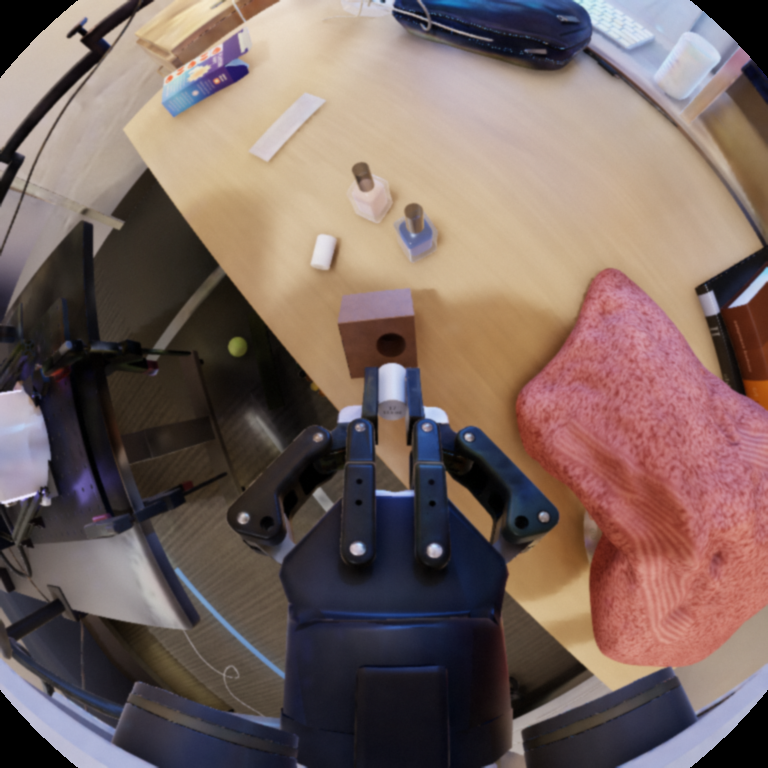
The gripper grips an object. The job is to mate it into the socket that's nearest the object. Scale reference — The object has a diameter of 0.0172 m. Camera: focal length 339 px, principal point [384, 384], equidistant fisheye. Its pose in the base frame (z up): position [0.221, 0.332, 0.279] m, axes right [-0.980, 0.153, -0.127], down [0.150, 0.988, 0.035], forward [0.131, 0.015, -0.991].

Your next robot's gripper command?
Move the object 6.0 mm closer to the camera. Then guide it straight in.
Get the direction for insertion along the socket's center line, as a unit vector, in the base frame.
[0.00, -0.67, -0.74]
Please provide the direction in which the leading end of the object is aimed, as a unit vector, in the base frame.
[-0.02, -0.68, -0.73]
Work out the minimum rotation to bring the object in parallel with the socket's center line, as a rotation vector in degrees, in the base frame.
[1, -1, 1]
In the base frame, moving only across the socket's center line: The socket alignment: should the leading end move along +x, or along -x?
-x
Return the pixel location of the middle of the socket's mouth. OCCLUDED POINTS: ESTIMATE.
[391, 345]
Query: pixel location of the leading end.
[391, 374]
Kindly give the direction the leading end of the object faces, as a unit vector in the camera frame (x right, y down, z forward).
[0.01, -0.70, 0.71]
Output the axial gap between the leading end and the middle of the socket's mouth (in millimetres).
19.3 mm
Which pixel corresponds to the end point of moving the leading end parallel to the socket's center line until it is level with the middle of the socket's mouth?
[391, 353]
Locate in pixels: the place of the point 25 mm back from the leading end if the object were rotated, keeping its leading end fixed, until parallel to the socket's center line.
[393, 406]
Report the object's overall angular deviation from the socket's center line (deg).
1 degree
